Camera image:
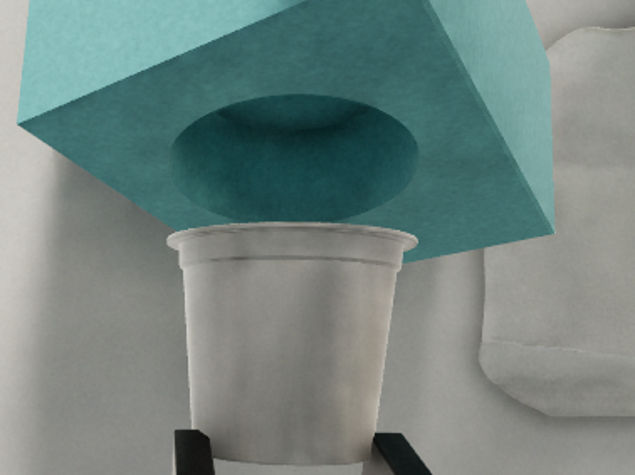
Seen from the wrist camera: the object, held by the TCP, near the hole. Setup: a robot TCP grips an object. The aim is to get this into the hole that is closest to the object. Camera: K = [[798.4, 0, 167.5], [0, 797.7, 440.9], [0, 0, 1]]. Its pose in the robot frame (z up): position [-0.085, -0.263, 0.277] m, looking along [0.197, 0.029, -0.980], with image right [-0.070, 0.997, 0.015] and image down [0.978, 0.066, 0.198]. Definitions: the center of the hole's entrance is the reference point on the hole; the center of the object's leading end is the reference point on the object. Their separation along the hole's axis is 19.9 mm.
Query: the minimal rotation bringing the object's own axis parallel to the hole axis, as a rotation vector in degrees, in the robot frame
[1, -17, -2]
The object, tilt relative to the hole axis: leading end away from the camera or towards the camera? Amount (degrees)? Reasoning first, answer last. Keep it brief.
If it were straight, the object would be seen about 65° from end-on
It's seen about 82° from end-on
Its tail end leans 82 - 65 = 17° away from the camera, so its leading end points towards the camera
Final answer: towards, 17°
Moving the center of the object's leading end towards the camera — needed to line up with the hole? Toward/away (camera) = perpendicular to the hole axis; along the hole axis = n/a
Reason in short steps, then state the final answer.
Leading end at (289, 241), hole at (290, 169)
Gap along the axis ≈ 19.9 mm
Pushed straight in, it lands at (292, 152)
Its miss has a component of 16.9 px towards the camera
Scale that way ≈ 2.48 px/mm
Offset = 16.9 / 2.48 = 6.8 mm
Final answer: no
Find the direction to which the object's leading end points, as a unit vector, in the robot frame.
[-1.00, -0.05, -0.09]
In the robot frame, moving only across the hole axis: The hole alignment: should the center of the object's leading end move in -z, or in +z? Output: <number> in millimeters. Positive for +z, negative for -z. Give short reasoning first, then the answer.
Move right ≈ -0.3 mm, along [-0.06, 0.98, 0.16]
Move away from the camera ≈ 6.8 mm, along [0.37, 0.17, -0.91]
z: -0.3 × 0.16 + 6.8 × -0.91 = -6.2 mm
Final answer: -6.2
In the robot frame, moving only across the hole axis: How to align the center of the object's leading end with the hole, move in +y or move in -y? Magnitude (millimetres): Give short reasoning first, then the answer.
Move right ≈ -0.3 mm, along [-0.06, 0.98, 0.16]
Move away from the camera ≈ 6.8 mm, along [0.37, 0.17, -0.91]
y: -0.3 × 0.98 + 6.8 × 0.17 = 0.9 mm
Final answer: +y, 0.9 mm
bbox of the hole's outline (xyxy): [167, 94, 419, 225]
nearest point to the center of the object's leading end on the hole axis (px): (287, 255)
